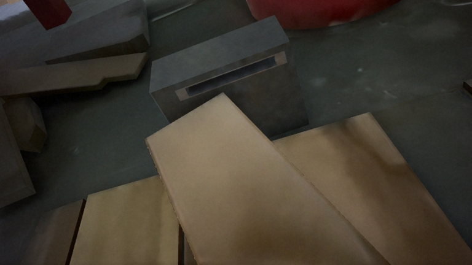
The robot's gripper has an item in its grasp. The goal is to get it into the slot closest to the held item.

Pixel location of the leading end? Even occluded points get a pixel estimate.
(185, 117)

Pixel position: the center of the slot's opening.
(230, 76)

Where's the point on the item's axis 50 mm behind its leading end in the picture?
(217, 165)

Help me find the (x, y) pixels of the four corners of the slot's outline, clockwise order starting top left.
(184, 88), (274, 55), (277, 65), (189, 96)

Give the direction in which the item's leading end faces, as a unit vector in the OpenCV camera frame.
[-0.42, -0.50, 0.76]

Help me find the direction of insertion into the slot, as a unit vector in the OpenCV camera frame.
[-0.14, -0.65, 0.74]

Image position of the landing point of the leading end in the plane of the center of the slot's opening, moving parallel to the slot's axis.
(185, 106)

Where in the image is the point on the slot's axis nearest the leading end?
(233, 87)

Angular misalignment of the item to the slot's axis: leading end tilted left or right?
Left

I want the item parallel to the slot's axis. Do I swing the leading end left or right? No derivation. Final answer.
Right

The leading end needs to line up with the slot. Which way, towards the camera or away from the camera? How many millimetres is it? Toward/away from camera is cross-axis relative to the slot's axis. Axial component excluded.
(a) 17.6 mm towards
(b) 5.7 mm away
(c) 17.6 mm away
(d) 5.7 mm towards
a

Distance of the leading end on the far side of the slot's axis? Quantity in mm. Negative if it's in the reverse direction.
17.6

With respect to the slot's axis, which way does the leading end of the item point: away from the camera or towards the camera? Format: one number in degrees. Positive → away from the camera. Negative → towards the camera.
7

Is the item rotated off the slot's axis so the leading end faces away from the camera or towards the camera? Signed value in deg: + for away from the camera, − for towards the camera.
7

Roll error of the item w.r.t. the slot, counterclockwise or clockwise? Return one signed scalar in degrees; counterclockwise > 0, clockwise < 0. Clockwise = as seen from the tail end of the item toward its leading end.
1

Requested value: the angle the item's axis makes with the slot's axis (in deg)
19°
